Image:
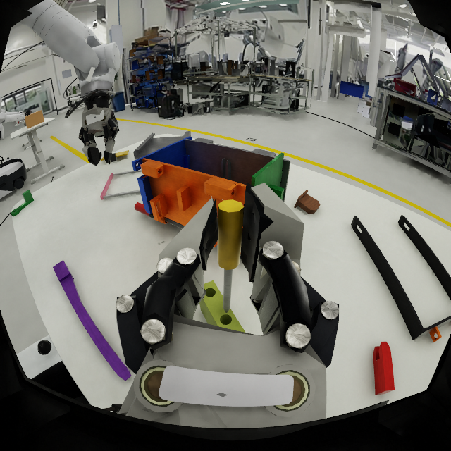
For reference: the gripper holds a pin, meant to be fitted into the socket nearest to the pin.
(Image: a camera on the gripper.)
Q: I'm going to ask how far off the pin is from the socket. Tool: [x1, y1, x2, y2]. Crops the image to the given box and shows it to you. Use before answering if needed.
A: [170, 280, 270, 380]
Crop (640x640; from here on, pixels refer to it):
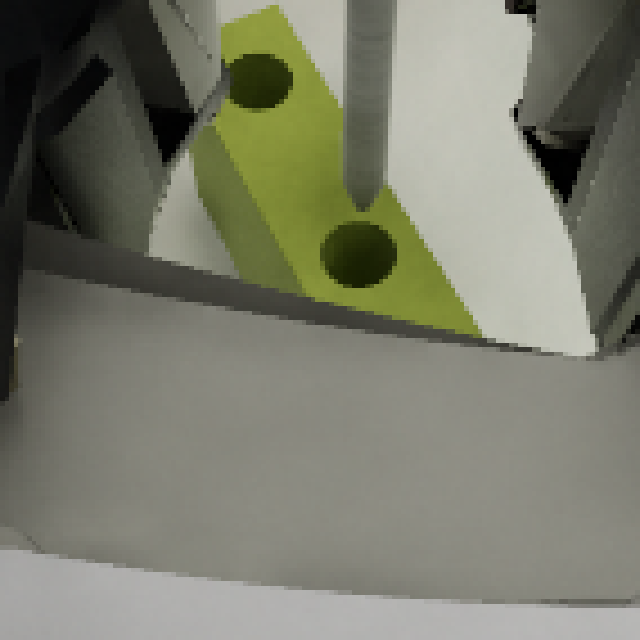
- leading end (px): (362, 206)
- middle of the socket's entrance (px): (358, 254)
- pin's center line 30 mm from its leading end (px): (368, 69)
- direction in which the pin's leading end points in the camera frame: [-0.02, 0.83, 0.56]
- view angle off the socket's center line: 26.7°
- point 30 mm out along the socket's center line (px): (357, 141)
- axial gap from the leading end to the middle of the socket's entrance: 2 mm
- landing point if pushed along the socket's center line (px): (362, 212)
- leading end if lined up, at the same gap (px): (358, 249)
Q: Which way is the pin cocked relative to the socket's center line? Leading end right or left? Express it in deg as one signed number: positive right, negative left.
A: -1.4
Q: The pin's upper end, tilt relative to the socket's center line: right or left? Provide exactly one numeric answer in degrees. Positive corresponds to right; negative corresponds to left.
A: 1.4
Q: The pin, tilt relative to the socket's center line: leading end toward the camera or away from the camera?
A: toward
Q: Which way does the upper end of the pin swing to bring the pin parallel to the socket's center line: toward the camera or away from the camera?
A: toward
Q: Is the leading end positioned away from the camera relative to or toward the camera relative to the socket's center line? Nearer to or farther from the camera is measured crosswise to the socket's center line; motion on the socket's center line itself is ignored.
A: away
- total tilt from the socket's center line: 5.3°
